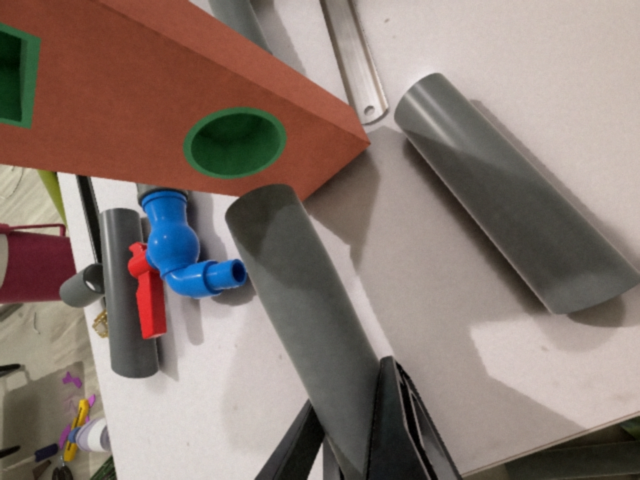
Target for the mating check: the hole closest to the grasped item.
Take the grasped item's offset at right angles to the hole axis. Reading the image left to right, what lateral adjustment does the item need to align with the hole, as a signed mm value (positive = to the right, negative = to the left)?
-1 mm

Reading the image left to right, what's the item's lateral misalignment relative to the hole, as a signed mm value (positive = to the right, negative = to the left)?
+1 mm

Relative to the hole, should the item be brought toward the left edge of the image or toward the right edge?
It should be brought toward the left edge.

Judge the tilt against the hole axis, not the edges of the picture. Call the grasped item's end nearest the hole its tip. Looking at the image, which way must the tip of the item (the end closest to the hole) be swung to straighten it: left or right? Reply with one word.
right

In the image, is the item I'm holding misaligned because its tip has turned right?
No

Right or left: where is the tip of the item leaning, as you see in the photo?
left

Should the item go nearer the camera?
Yes

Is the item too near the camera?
No

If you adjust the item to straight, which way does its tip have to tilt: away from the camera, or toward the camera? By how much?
Away from the camera, 2.6 degrees
